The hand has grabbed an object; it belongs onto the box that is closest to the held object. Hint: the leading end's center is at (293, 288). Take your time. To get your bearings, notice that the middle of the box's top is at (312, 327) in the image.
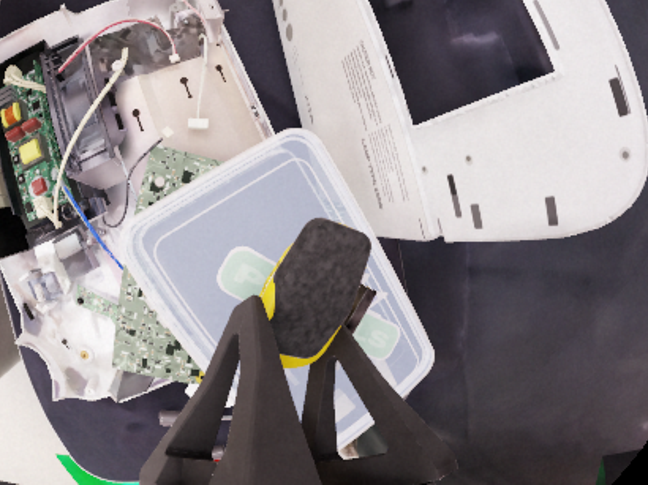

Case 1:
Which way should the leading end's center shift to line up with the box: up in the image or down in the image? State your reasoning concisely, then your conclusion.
Leading end at (293, 288), box at (312, 327)
Gap along the axis ≈ 7.6 mm
Pushed straight on, it lands at (288, 285)
Its miss has a component of 44.5 px up in the image
Scale that way ≈ 2.07 px/mm
Offset = 44.5 / 2.07 = 21.5 mm
Final answer: down
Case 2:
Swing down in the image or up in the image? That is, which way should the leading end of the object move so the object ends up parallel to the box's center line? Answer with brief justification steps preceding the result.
Leading end at (293, 288)
20 mm back along its center line: (317, 309)
If it were straight, that would be at (312, 299)
The difference has a component of 11.1 px down in the image
At about 2.59 px/mm, that's 11.1 / 2.59 = 4.3 mm
Its tail end leans asin(4.3 / 20) = 12° that way, so its leading end points up in the image
Final answer: down
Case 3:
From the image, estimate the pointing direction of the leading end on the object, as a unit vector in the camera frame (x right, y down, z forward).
[-0.43, -0.09, 0.90]
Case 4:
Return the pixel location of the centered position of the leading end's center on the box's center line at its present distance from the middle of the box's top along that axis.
(318, 332)
